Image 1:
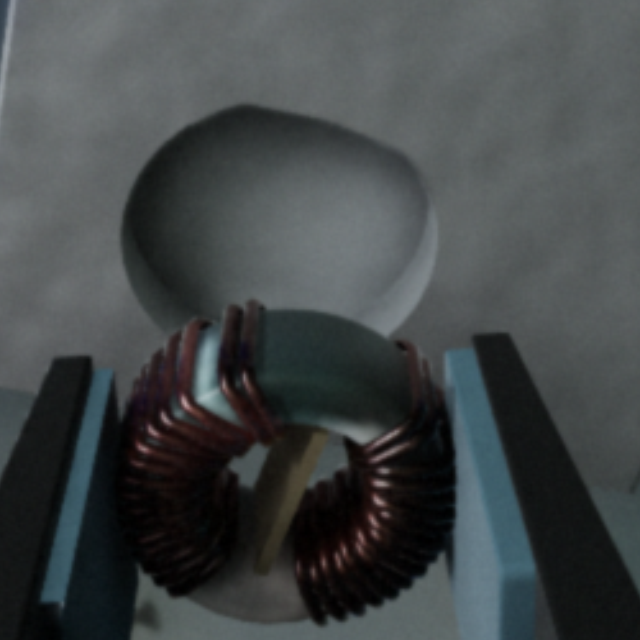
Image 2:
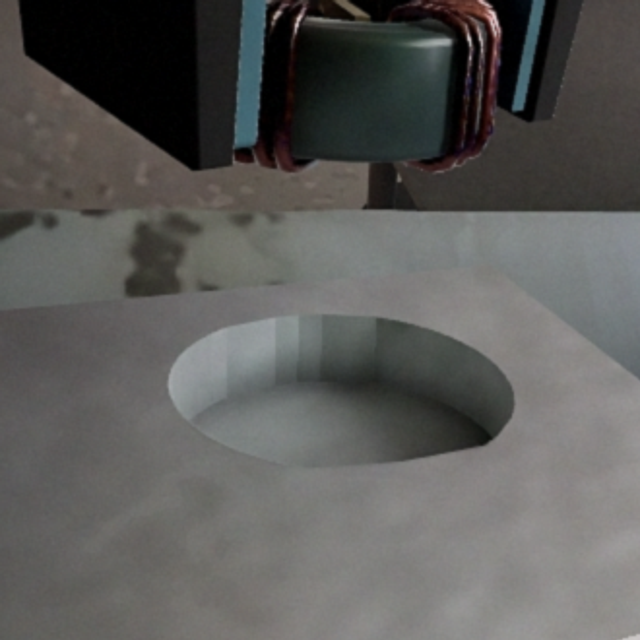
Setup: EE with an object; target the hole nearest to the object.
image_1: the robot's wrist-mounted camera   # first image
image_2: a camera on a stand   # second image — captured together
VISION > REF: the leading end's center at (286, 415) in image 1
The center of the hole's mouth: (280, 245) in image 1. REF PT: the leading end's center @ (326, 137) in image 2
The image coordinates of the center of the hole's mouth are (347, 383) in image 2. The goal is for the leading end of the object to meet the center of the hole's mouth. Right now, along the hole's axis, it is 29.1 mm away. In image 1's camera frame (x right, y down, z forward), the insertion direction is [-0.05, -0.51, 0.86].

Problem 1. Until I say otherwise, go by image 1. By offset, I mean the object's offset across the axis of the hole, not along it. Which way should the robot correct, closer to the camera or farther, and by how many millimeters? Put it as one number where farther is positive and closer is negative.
-5 mm

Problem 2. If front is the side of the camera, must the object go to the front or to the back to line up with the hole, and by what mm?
To the front, 5 mm.

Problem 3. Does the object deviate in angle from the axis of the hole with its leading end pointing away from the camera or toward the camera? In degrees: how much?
1° toward

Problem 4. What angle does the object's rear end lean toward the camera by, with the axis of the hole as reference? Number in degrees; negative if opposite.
-1

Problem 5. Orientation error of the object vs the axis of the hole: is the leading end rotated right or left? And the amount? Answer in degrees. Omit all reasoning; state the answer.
0°
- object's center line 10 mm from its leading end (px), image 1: (287, 474)
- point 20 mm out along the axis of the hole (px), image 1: (281, 331)
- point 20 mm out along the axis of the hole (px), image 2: (355, 229)
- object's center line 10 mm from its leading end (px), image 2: (329, 46)
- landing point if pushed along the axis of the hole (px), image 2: (318, 366)
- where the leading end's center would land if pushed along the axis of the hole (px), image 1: (283, 280)
